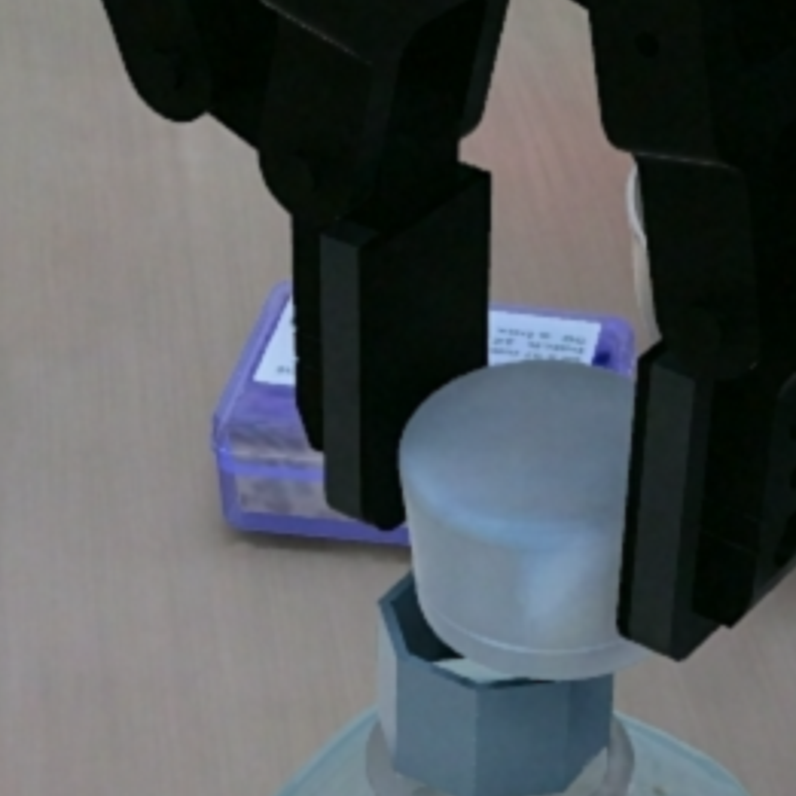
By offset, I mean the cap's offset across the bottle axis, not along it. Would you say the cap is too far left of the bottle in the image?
No
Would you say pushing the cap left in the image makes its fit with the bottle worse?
No
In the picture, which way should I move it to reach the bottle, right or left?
left
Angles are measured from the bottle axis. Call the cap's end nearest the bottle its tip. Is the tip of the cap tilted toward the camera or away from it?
away
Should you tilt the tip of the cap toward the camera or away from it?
toward
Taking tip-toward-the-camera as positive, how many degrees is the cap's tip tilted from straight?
-4 degrees
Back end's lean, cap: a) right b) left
b
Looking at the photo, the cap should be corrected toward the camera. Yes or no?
No
